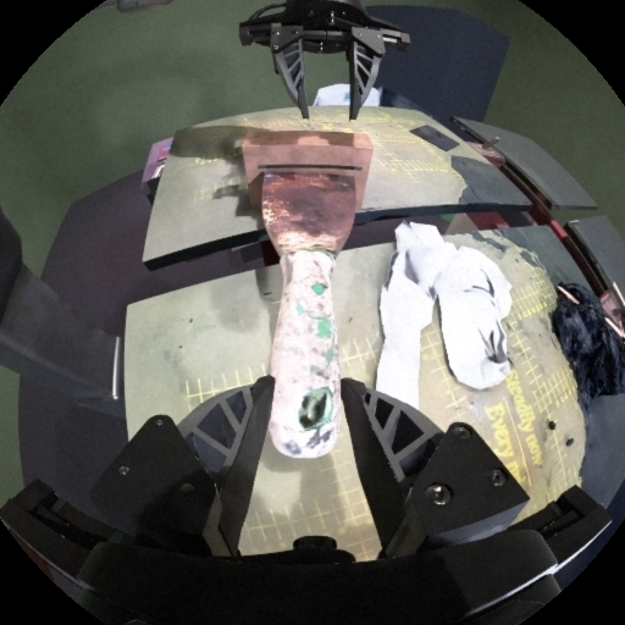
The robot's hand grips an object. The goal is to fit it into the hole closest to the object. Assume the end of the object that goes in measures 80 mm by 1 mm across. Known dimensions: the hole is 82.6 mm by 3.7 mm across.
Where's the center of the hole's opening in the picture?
(310, 166)

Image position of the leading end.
(309, 173)

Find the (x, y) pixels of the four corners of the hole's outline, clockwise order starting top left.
(265, 165), (354, 166), (354, 169), (265, 168)

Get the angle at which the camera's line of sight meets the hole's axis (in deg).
29.3°

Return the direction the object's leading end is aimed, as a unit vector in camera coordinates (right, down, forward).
[0.00, -0.87, 0.49]

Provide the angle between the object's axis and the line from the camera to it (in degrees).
29.6°

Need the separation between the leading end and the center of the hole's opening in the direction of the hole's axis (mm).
13 mm

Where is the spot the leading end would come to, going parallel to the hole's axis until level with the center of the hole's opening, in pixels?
(309, 166)

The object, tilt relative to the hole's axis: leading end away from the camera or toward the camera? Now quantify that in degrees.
away, 1.3°

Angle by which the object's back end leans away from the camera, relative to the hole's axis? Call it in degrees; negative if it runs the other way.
-1.3

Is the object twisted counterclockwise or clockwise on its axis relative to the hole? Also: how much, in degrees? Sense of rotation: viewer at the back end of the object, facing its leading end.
clockwise, 1.4°

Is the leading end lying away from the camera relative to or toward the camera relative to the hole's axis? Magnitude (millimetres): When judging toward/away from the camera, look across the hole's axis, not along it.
0 mm

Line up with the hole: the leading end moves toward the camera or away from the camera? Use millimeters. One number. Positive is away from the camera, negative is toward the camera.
0

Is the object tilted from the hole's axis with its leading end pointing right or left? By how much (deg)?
right, 1.1°
